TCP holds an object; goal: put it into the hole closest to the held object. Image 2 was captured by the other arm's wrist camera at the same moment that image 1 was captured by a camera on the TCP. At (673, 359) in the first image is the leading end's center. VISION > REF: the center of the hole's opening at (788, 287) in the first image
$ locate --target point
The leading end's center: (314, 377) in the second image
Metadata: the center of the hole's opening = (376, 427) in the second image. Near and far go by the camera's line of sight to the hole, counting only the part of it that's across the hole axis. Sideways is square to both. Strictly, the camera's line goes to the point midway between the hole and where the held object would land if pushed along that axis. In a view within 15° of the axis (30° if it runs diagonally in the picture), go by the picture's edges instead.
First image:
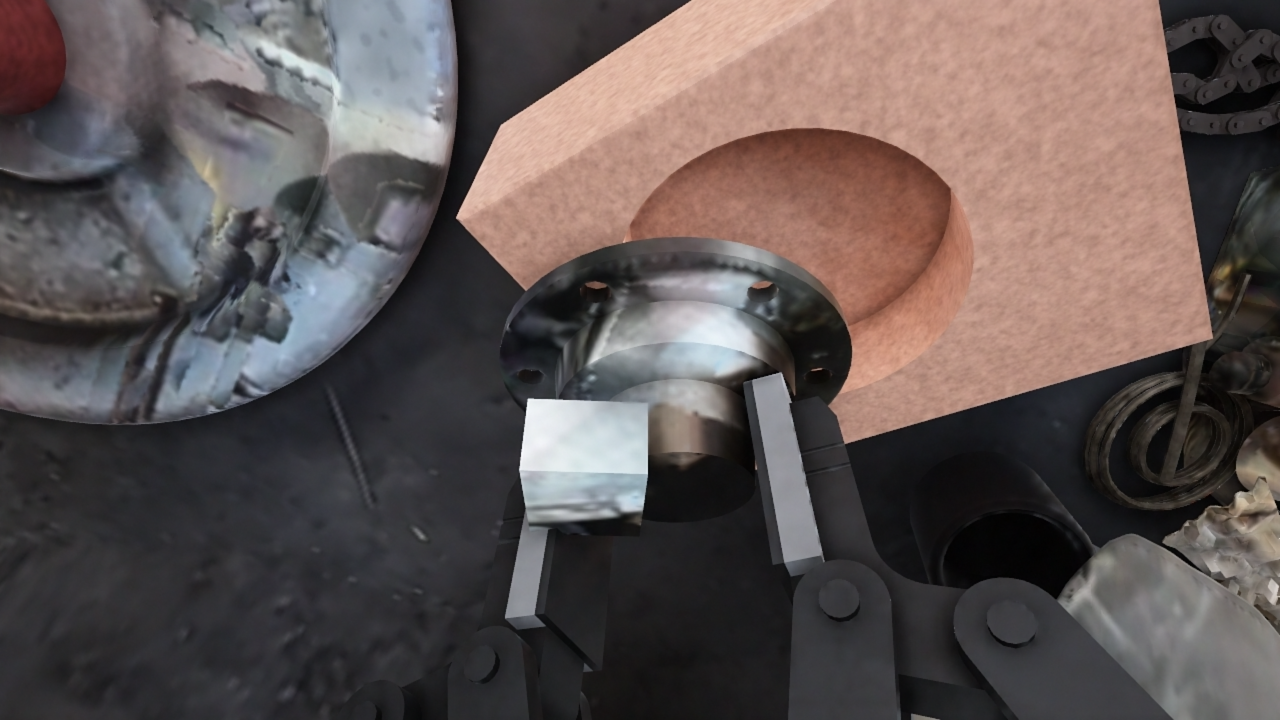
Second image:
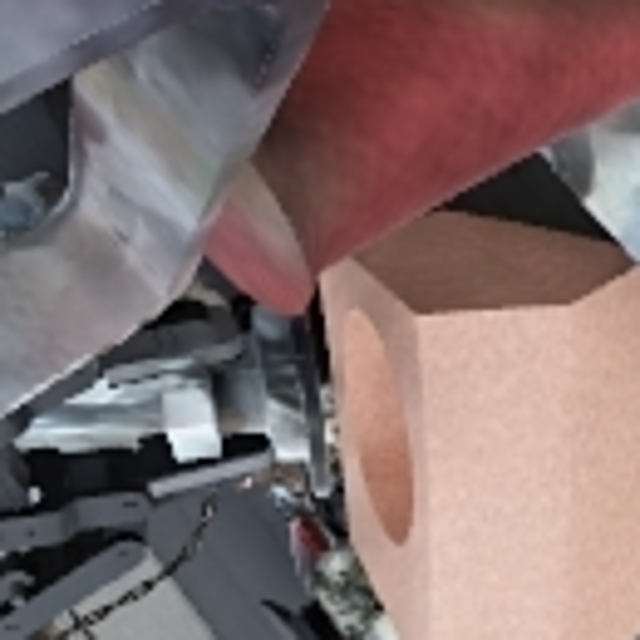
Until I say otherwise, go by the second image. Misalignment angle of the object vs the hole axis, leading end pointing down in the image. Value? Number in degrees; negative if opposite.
3.1
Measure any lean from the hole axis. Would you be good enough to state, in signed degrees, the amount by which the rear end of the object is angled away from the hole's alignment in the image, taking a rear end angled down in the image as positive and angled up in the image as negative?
-3.1°
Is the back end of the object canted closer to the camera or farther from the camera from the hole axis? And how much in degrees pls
farther, 8.4 degrees
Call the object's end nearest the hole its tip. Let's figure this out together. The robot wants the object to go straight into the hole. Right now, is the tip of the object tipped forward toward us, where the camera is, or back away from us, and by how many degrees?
Forward toward us, 8.4 degrees.
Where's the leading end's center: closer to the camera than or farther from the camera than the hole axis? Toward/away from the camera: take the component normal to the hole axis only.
closer
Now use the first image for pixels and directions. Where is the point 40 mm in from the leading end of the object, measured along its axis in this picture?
(679, 546)
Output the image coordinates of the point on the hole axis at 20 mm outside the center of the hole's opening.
(793, 353)
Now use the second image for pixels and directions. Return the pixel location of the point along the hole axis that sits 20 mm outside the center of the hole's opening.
(312, 436)
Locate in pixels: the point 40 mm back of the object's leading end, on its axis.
(174, 392)
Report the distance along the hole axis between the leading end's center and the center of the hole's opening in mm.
18.7 mm
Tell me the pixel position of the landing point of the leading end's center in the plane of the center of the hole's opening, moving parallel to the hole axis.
(377, 369)
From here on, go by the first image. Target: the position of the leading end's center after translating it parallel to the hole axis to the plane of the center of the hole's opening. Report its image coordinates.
(679, 300)
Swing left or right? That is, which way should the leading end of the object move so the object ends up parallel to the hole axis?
right
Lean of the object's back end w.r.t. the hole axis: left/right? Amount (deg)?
right, 4.7 degrees
